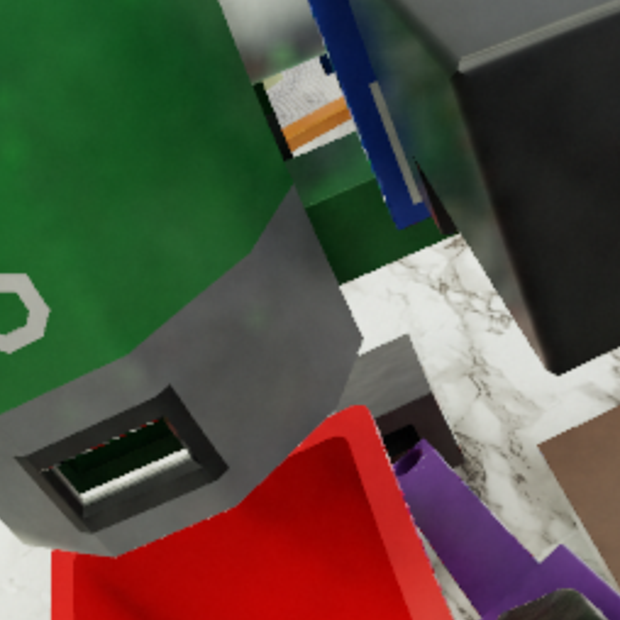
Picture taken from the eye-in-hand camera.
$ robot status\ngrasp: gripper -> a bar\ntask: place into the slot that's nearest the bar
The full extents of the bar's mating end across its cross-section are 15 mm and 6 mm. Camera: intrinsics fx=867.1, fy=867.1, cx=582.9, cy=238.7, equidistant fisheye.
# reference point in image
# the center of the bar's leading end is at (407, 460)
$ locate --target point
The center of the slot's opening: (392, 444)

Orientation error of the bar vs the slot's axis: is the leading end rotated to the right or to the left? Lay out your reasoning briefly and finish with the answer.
Leading end at (407, 460)
50 mm back along its center line: (462, 529)
If it were straight, that would be at (436, 555)
The difference has a component of 32.0 px to the right
At about 4.51 px/mm, that's 32.0 / 4.51 = 7.1 mm
Its tail end leans asin(7.1 / 50) = 8° that way, so its leading end points to the left
So: left
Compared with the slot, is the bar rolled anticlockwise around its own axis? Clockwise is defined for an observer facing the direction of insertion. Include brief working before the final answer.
Across its leading end, its midline runs from (389, 477) to (425, 443)
Matched to the slot, that would run from (385, 472) to (429, 448)
So it's rolled about 15° anticlockwise
So: yes
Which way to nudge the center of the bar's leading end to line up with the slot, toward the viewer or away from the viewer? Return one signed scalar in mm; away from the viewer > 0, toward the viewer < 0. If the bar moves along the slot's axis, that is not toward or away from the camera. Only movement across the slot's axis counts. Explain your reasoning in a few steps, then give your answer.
Leading end at (407, 460), slot at (392, 444)
Gap along the axis ≈ 19.2 mm
Pushed straight in, it lands at (399, 432)
Its miss has a component of 10.1 px toward the viewer
Scale that way ≈ 3.1 px/mm
Offset = 10.1 / 3.1 = 3.3 mm
So: +3.3
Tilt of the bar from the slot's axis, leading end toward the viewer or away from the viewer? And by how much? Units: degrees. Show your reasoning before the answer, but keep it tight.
Leading end at (407, 460)
50 mm back along its center line: (462, 529)
If it were straight, that would be at (436, 555)
The difference has a component of 16.5 px toward the viewer
At about 3.8 px/mm, that's 16.5 / 3.8 = 4.3 mm
Its tail end leans asin(4.3 / 50) = 5° that way, so its leading end points away from the viewer
So: away, 5°
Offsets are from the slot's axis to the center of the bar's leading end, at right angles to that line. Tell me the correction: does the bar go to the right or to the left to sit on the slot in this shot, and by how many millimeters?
To the left, 3.0 millimeters
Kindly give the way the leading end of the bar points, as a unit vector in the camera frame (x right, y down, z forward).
[-0.42, -0.07, 0.90]
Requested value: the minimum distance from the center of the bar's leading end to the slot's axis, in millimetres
4.4 mm
